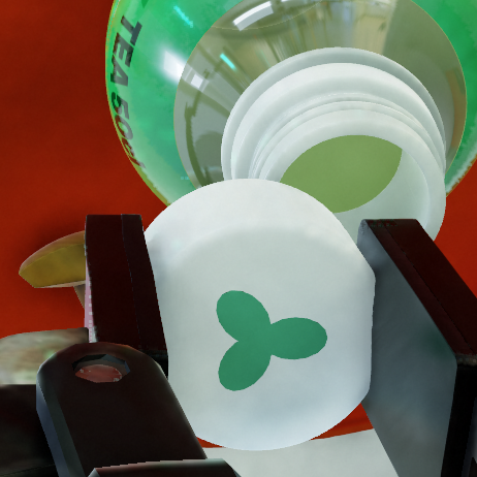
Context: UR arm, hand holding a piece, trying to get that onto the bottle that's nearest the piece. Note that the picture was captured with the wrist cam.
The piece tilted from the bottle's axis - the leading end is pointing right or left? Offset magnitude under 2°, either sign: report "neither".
Left

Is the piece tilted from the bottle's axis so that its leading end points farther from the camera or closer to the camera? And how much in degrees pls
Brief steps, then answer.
Leading end at (241, 288)
10 mm back along its center line: (254, 318)
If it were straight, that would be at (248, 327)
The difference has a component of 6.8 px closer to the camera
At about 7.17 px/mm, that's 6.8 / 7.17 = 0.9 mm
Its tail end leans asin(0.9 / 10) = 5° that way, so its leading end points farther from the camera
Answer: Farther, 5°

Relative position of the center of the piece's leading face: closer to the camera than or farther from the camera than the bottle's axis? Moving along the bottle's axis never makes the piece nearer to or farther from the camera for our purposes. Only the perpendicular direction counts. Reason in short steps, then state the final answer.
Leading end at (241, 288), bottle at (351, 207)
Gap along the axis ≈ 13.4 mm
Pushed straight on, it lands at (233, 242)
Its miss has a component of 6.6 px farther from the camera
Scale that way ≈ 6.56 px/mm
Offset = 6.6 / 6.56 = 1.0 mm
Answer: Farther

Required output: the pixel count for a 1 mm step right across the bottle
7.5

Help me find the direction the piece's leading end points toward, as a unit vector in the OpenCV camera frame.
[-0.01, -0.27, 0.96]

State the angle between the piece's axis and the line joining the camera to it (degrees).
23°
